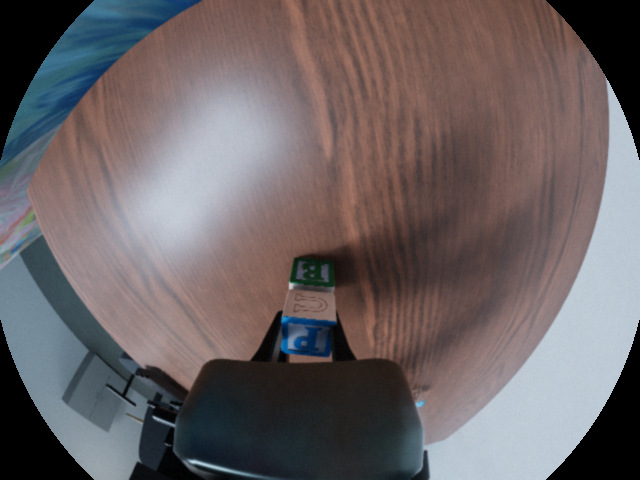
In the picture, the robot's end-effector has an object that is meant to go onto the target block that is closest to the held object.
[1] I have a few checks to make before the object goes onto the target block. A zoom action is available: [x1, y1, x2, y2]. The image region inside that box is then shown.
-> [250, 270, 350, 370]
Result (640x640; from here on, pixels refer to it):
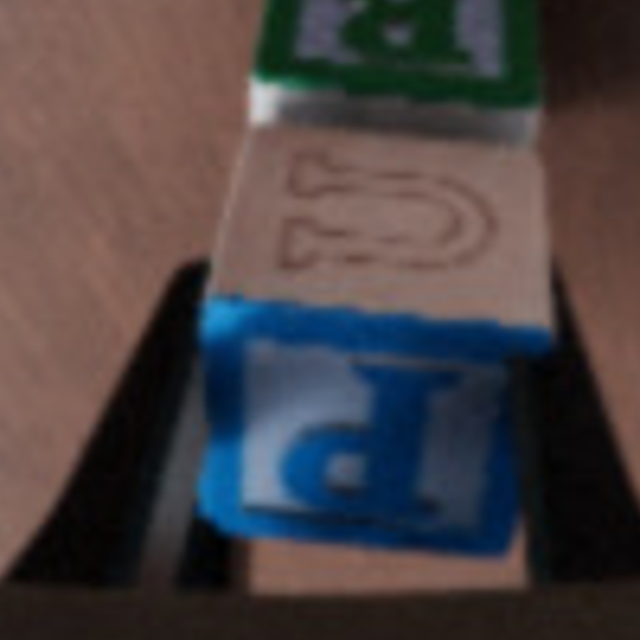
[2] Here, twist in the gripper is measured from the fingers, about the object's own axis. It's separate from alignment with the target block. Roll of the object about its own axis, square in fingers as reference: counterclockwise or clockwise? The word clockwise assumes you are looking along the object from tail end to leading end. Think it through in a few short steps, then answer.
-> Across its leading end, its midline runs from [241, 233] to [523, 261]
Square in the fingers, that would run from [242, 254] to [524, 241]
So it's rolled about 11° clockwise
Answer: clockwise
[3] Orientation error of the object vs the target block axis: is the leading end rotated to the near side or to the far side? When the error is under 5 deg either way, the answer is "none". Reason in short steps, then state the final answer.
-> If it were straight, the object would be seen about 47° from end-on
It's seen about 37° from end-on
Its tail end leans 47 - 37 = 10° to the near side, so its leading end points to the far side
Answer: far side
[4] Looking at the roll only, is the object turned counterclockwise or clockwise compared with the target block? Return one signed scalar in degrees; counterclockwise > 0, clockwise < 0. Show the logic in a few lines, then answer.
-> Across its leading end, its midline runs from [241, 233] to [523, 261]
Matched to the target block, that would run from [241, 233] to [523, 262]
So it's rolled about 0°
Answer: 0
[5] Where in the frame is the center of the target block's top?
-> [384, 196]
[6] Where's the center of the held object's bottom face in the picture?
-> [382, 249]
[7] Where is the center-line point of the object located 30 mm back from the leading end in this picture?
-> [366, 440]
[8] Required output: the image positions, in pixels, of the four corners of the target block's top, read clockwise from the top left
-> [250, 75], [543, 104], [503, 299], [244, 274]
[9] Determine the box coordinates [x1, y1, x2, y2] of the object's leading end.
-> [237, 115, 542, 366]
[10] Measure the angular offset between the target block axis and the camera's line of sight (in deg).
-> 45 deg
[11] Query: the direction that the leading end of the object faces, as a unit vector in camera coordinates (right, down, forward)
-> [0.01, -0.33, 0.94]
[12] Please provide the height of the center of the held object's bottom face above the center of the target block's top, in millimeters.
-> 5.1 mm
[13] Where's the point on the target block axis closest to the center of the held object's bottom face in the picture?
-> [382, 229]
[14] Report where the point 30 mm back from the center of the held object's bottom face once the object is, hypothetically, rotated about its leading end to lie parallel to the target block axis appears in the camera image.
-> [366, 477]
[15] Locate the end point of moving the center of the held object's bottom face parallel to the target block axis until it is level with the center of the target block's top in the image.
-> [384, 215]
